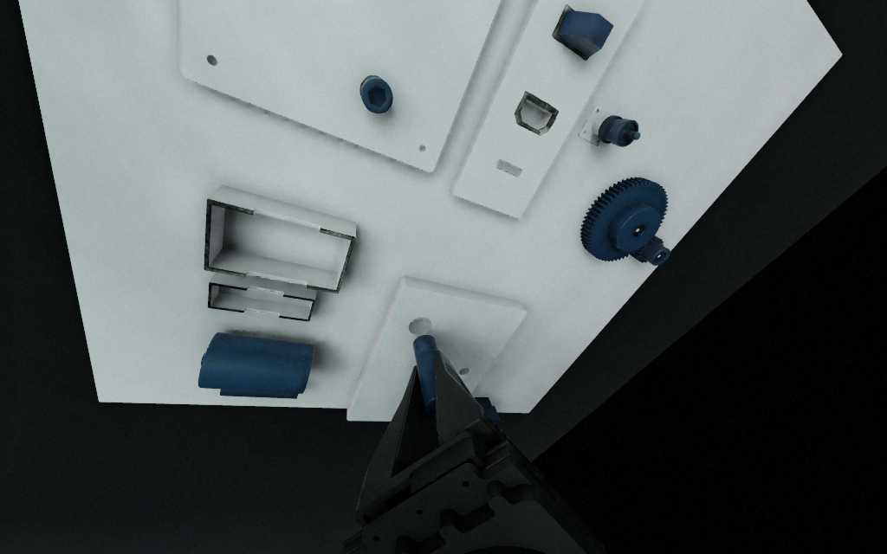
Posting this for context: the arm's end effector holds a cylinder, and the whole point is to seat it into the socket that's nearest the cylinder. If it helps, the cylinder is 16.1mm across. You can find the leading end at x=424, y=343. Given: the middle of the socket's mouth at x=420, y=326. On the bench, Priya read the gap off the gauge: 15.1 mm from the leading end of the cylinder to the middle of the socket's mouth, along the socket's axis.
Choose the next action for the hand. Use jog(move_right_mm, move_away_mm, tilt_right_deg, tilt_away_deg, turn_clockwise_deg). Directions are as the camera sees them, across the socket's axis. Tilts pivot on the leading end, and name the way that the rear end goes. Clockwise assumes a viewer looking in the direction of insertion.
jog(0.2, -1.6, 0, 2, 0)
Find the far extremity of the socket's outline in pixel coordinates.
x=422, y=334
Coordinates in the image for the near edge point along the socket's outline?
x=418, y=318
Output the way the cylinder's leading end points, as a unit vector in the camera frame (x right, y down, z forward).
[-0.23, -0.53, 0.82]
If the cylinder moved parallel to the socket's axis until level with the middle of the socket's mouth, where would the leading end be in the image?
x=420, y=327
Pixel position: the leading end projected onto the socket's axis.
x=424, y=341
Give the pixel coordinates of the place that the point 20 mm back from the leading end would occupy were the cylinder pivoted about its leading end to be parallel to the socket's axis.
x=430, y=365
